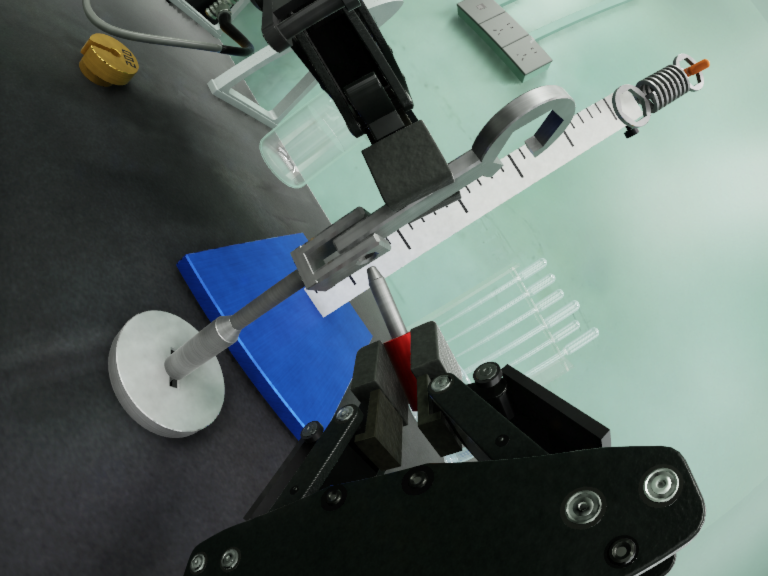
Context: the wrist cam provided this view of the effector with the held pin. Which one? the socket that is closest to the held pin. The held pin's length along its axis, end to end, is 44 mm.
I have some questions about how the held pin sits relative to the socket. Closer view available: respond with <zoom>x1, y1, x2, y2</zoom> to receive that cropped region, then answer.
<zoom>280, 200, 440, 360</zoom>
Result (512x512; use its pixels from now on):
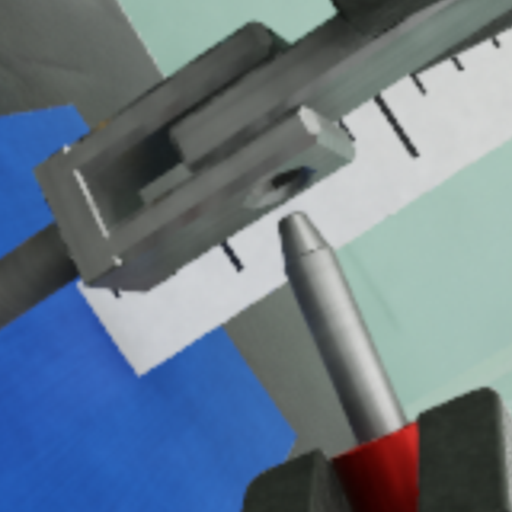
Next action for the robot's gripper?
Tilt the held pin's tail end 4 degrees to the right and 5 degrees toward the viewer, pivoting on its leading end. Move the held pin 2.5 mm toward the viewer. Then slide it straight in.
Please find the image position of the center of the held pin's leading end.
(290, 215)
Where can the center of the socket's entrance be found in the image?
(278, 186)
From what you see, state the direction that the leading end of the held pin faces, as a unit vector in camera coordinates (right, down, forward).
[-0.39, -0.91, 0.12]
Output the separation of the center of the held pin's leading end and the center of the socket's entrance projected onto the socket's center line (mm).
2.2
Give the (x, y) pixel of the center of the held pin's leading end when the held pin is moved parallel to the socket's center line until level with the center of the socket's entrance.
(279, 195)
